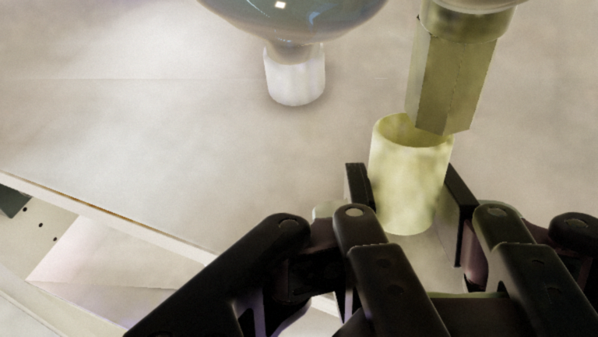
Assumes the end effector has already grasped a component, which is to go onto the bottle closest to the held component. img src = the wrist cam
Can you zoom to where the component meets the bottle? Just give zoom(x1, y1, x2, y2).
zoom(280, 20, 520, 260)
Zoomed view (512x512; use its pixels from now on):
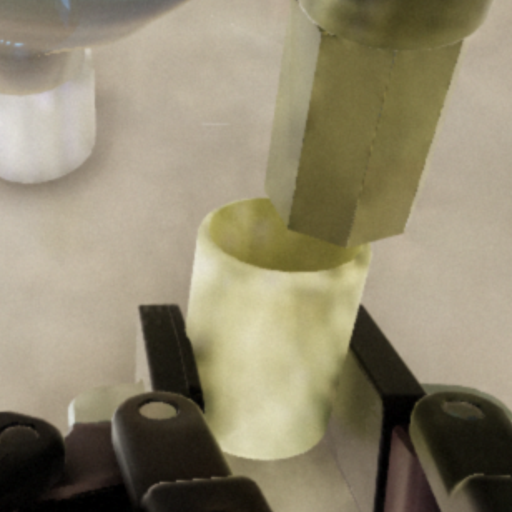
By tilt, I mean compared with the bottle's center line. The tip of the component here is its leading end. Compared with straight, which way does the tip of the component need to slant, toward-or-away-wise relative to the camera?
Toward the camera
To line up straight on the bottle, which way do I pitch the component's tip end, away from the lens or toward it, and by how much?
Toward the lens, 17°
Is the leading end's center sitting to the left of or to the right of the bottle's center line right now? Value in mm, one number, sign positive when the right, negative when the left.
-6.6
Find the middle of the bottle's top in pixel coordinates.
[341, 192]
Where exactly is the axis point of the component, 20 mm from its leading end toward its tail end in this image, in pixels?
[267, 343]
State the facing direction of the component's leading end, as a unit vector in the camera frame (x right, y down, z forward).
[-0.01, -0.82, -0.57]
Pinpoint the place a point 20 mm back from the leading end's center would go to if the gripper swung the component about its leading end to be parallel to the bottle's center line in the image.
[270, 318]
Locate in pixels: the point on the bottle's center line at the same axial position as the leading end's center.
[331, 237]
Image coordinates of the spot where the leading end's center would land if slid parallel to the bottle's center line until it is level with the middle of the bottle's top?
[292, 187]
